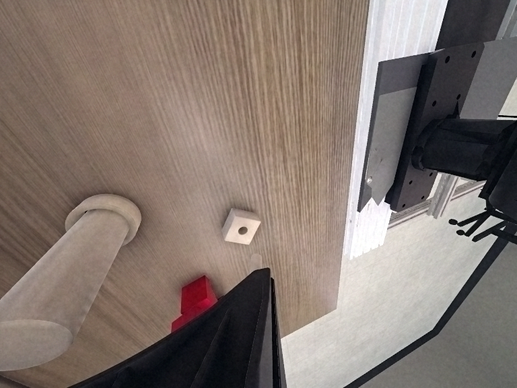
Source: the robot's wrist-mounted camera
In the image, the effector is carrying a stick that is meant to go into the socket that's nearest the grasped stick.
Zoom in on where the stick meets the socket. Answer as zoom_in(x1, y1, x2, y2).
zoom_in(200, 190, 300, 290)
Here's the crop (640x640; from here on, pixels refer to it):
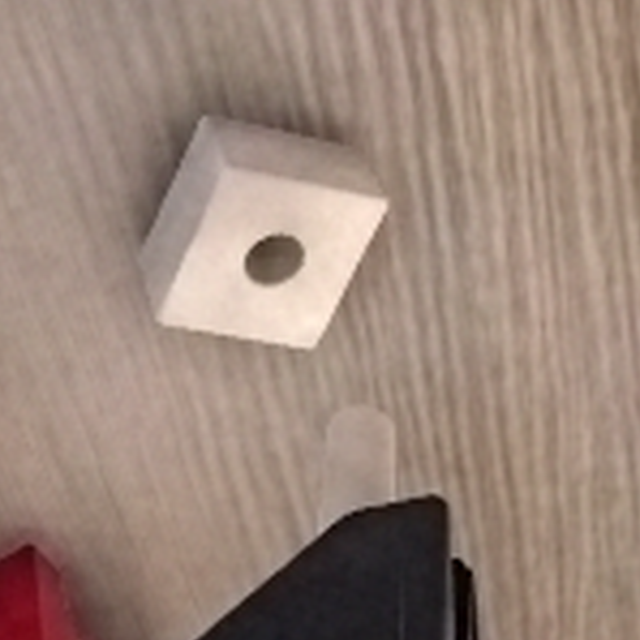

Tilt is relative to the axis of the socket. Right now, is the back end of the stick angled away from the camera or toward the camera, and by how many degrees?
Toward the camera, 11 degrees

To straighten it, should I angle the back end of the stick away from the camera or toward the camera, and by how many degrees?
Away from the camera, 11 degrees

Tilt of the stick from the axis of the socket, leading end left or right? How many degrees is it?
18° right

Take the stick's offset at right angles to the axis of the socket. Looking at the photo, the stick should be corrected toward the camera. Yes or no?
Yes

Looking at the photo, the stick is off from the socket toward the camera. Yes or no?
No
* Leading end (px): (360, 430)
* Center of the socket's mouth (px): (274, 261)
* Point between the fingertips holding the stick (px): (407, 546)
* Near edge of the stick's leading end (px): (351, 404)
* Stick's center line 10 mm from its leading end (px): (358, 486)
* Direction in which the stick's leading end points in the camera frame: [0.02, -0.36, 0.93]
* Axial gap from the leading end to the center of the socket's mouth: 32 mm
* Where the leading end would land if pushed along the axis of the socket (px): (295, 280)
